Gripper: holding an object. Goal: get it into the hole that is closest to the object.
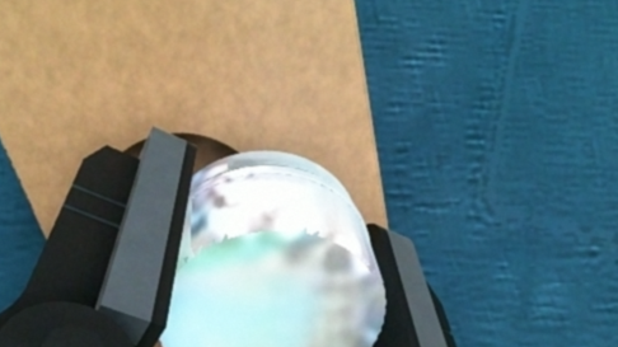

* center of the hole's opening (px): [184, 225]
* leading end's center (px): [260, 240]
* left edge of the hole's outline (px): [90, 220]
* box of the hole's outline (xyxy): [92, 132, 275, 304]
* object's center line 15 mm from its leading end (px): [268, 303]
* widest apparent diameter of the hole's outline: 185 px
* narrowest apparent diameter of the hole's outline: 169 px
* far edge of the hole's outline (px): [182, 304]
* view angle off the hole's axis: 24 degrees
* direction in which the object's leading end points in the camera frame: [-0.04, -0.60, 0.80]
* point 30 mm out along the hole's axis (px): [170, 299]
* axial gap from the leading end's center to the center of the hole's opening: 26 mm
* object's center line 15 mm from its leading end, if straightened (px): [265, 287]
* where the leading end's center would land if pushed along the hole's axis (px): [254, 186]
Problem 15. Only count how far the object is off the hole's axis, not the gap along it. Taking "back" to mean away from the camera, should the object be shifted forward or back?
back
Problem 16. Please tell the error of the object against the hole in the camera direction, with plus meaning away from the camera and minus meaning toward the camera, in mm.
-9 mm
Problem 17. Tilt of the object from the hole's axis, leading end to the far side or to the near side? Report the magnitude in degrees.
near side, 10 degrees
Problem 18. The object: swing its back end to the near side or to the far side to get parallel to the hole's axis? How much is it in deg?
near side, 10 degrees
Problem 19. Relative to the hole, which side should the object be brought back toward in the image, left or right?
Left
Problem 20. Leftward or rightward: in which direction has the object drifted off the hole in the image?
Rightward
